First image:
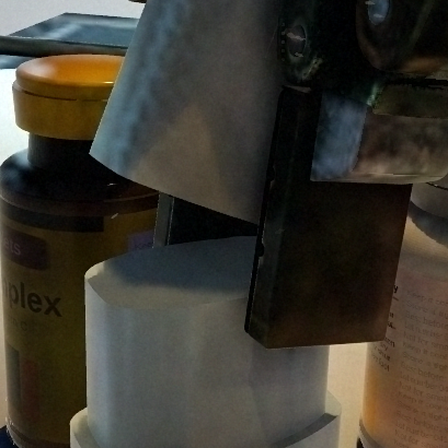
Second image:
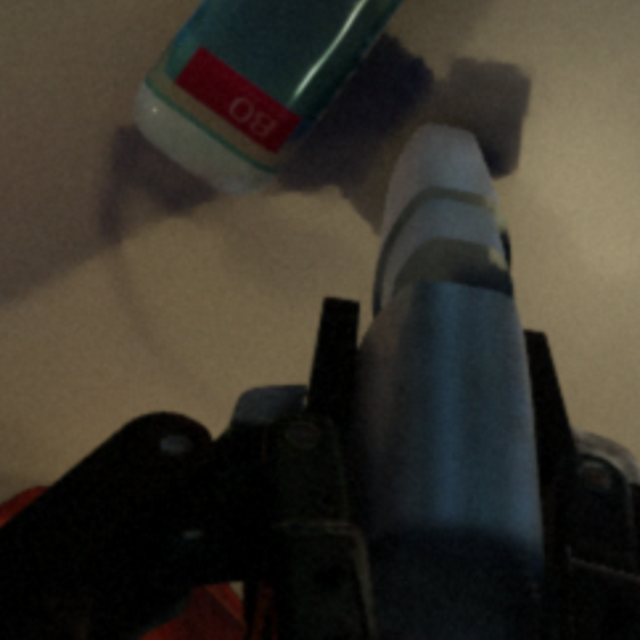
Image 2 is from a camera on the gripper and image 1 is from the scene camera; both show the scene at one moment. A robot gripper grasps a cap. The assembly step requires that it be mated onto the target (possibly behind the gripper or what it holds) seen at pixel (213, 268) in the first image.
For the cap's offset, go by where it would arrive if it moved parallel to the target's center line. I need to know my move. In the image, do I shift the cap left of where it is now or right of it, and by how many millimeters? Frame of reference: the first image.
Left of it, 2 mm
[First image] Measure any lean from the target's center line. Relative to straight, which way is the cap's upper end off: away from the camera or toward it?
Its upper end is off away from the camera.
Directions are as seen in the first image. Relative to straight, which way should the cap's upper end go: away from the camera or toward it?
Its upper end should go toward the camera.
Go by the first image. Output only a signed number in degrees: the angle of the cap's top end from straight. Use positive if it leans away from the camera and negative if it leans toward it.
12.3
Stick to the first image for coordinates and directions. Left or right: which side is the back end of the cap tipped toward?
Right
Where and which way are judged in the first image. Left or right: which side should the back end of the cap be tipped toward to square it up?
Left
